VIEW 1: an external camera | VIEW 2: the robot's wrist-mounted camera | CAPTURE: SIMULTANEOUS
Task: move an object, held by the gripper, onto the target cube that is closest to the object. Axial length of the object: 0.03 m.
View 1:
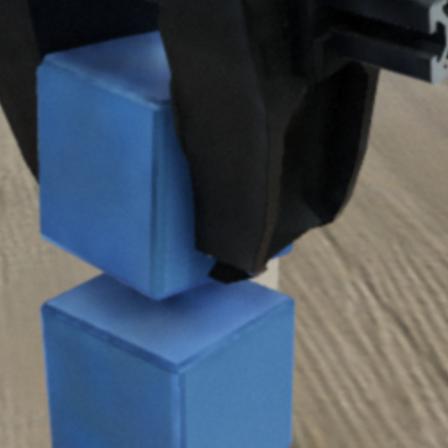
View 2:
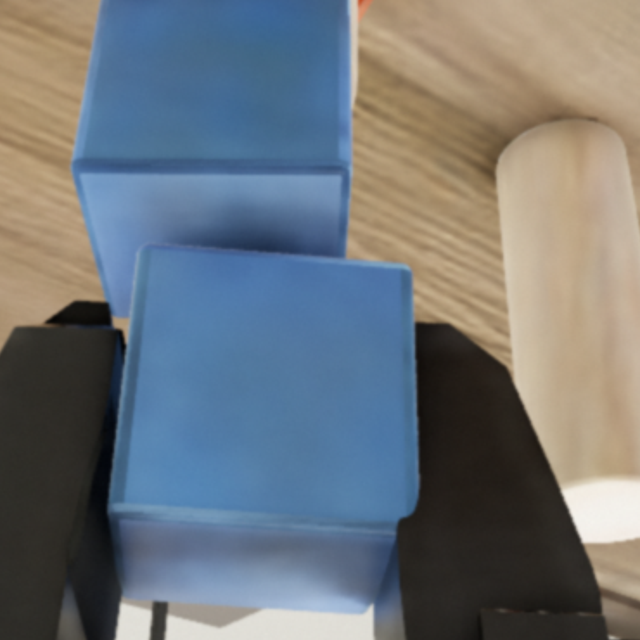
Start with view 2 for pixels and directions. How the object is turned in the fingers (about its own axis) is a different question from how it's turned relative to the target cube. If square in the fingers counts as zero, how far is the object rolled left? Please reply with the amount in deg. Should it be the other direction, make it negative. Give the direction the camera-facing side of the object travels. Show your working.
Across its leading end, its midline runs from [140, 311] to [388, 330]
Square in the fingers, that would run from [140, 317] to [389, 324]
So it's rolled about 5° right
Answer: -5
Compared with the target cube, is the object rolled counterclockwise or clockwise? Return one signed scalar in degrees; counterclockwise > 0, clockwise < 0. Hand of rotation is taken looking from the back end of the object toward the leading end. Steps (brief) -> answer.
Across its leading end, its midline runs from [140, 311] to [388, 330]
Matched to the target cube, that would run from [141, 318] to [390, 323]
So it's rolled about 6° clockwise
Answer: -6
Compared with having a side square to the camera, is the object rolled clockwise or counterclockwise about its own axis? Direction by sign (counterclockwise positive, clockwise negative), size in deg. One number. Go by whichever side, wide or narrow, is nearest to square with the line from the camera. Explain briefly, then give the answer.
Across its leading end, its midline runs from [140, 311] to [388, 330]
Square to the camera, that would run from [140, 315] to [389, 326]
So it's rolled about 4° clockwise
Answer: -4
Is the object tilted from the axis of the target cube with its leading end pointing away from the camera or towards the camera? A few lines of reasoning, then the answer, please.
If it were straight, the object would be seen about 55° from end-on
It's seen about 59° from end-on
Its back end leans 59 - 55 = 4° away from the camera, so its leading end points towards the camera
Answer: Towards
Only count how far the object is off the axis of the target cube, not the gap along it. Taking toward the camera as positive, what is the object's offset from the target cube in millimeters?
-5.3 mm
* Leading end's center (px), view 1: [167, 246]
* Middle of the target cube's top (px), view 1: [168, 300]
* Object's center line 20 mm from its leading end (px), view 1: [170, 126]
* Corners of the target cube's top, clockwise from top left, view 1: [34, 303], [161, 241], [299, 297], [177, 370]
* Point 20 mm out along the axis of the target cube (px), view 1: [165, 182]
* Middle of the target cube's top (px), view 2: [217, 252]
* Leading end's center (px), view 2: [264, 320]
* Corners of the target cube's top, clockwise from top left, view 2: [65, 165], [354, 167], [342, 324], [107, 321]
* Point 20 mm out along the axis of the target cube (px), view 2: [206, 403]
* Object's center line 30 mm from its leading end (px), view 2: [253, 569]
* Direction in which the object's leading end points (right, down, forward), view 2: [0.05, -0.89, 0.45]
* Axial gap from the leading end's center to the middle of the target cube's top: 5.4 mm
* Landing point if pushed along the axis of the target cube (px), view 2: [266, 283]
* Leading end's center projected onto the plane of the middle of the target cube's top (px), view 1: [168, 276]
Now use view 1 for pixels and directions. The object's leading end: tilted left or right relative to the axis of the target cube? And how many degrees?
Left, 3°
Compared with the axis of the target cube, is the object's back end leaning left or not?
No
